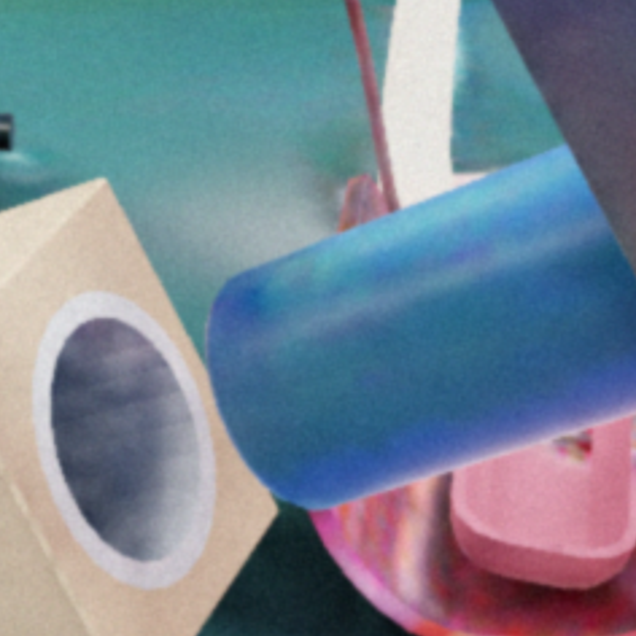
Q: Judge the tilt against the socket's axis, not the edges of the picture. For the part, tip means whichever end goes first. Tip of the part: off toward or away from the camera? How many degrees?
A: Toward, 3°
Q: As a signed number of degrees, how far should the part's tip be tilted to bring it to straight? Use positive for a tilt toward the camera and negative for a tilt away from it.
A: -3°
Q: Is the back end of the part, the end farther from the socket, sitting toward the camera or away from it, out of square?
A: Away from it
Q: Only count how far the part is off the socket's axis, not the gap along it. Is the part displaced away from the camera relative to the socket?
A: Yes
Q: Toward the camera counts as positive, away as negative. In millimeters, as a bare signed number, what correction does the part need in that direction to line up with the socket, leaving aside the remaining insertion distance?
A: 2
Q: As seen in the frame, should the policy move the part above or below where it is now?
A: Below
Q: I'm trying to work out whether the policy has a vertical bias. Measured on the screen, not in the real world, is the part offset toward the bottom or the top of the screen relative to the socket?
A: Top
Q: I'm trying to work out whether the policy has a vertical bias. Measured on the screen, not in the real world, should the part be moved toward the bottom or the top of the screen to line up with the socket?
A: Bottom
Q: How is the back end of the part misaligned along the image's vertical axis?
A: Tilted up
